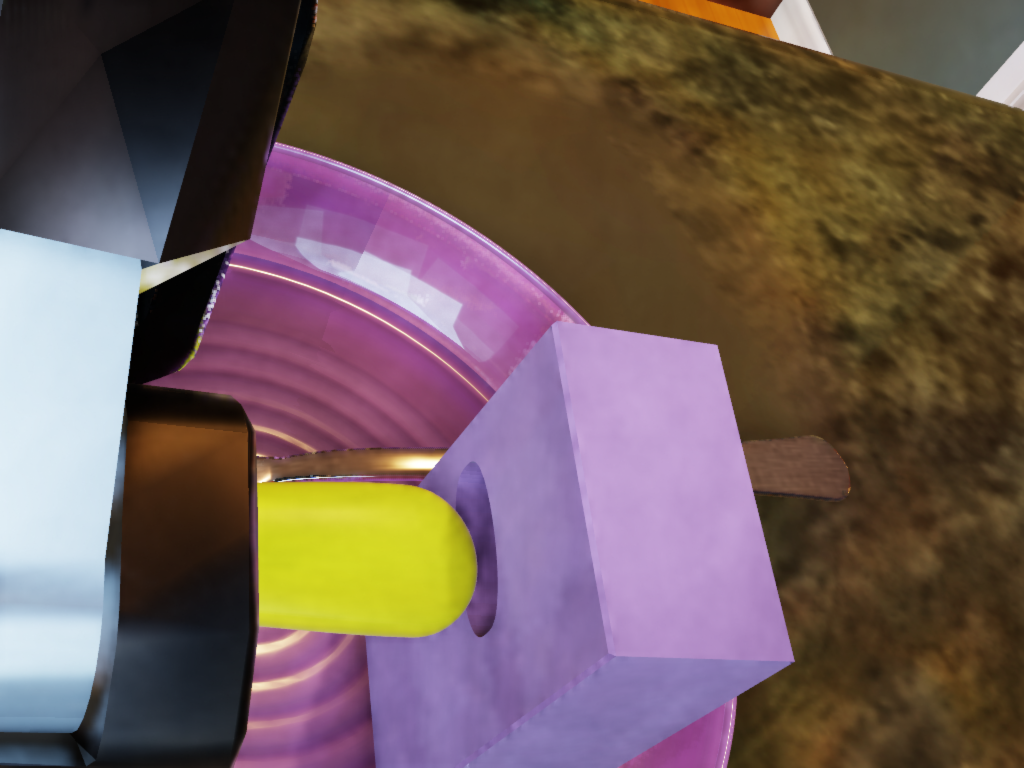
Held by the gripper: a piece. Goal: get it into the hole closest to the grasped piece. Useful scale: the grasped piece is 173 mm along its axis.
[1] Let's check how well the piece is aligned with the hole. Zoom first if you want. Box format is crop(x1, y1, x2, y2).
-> crop(200, 338, 630, 768)
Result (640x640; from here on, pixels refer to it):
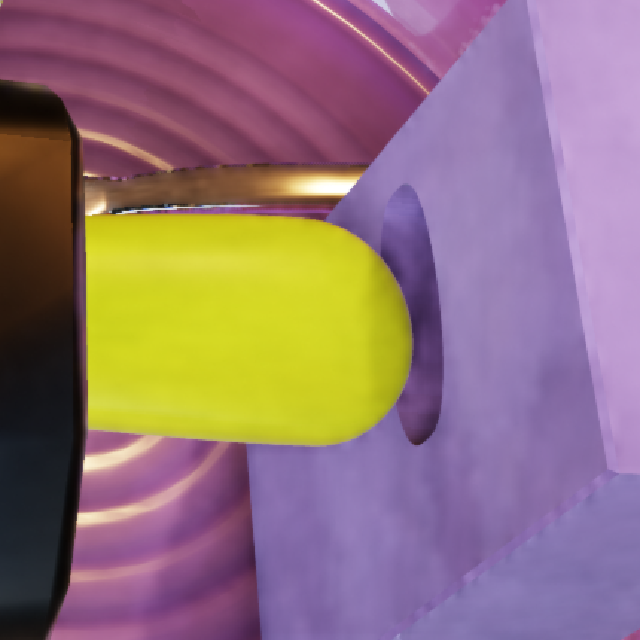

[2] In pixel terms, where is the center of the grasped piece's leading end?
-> x=409, y=333

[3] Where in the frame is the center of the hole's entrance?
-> x=410, y=311

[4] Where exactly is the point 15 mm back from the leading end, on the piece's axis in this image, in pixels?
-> x=265, y=326

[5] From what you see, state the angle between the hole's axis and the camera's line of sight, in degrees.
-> 65.5

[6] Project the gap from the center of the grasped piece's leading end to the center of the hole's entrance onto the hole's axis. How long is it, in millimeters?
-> 1.4 mm

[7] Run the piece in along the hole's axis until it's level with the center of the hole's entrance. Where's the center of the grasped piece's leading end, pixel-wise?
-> x=421, y=334

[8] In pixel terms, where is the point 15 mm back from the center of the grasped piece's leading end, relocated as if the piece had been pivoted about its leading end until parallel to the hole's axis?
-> x=267, y=324

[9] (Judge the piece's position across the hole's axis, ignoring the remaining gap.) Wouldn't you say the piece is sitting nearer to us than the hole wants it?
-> Yes

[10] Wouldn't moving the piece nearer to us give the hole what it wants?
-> No

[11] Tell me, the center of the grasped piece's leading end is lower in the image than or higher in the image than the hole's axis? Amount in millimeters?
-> 2.2 mm lower

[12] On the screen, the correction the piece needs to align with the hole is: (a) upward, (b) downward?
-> (a) upward

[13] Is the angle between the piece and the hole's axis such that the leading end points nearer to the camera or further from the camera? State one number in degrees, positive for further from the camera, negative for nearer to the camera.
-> -1.2

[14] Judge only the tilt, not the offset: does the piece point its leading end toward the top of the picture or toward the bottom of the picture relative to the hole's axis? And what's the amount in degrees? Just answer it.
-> 0.7° up
